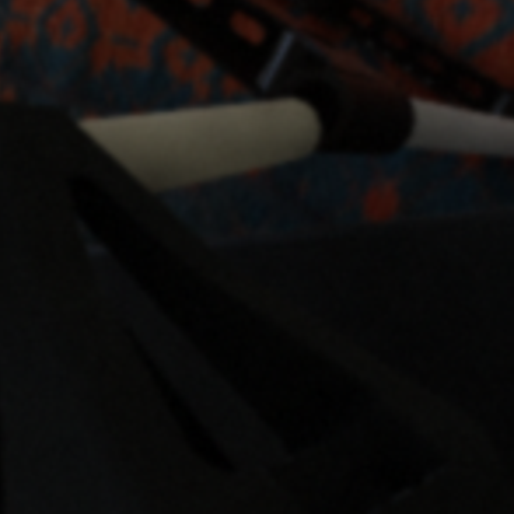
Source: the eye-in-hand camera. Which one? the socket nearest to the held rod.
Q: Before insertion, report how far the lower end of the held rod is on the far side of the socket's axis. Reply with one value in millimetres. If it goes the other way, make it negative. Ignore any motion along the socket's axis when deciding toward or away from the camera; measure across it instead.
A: 1.2
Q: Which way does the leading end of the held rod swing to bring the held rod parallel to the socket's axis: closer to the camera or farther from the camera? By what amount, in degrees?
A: closer, 6°
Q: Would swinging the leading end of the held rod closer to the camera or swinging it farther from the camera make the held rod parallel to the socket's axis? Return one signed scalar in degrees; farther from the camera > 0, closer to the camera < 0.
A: -6
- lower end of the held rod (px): [292, 129]
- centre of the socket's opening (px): [314, 109]
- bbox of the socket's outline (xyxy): [288, 79, 340, 139]
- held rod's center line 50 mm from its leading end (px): [168, 150]
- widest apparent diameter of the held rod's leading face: 60 px
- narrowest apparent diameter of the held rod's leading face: 53 px
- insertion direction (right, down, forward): [0.63, 0.08, 0.77]
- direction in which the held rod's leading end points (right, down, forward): [0.55, -0.05, 0.83]
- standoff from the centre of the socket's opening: 6.3 mm
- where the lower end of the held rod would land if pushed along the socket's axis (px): [306, 130]
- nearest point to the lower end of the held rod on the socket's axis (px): [300, 106]
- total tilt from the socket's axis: 9°
